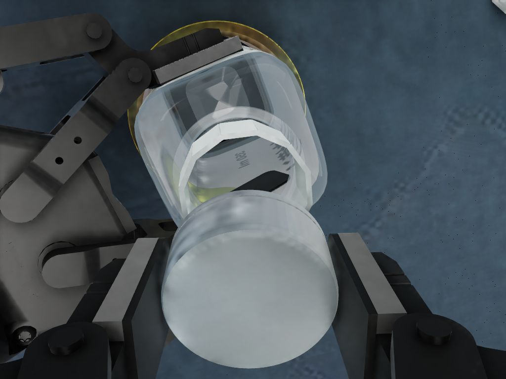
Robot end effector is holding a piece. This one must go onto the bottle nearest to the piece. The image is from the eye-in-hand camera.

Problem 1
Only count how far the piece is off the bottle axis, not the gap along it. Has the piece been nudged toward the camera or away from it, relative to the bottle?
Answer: Away from it
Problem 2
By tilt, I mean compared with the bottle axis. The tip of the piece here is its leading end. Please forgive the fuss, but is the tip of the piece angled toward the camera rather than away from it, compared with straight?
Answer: Yes
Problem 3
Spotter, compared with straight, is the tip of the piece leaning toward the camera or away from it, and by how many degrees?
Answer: Toward the camera, 5°
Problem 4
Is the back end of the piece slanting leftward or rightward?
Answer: It slants leftward.
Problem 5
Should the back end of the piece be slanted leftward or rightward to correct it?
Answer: It should be slanted rightward.
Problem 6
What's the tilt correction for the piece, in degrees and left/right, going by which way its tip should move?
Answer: 7° left
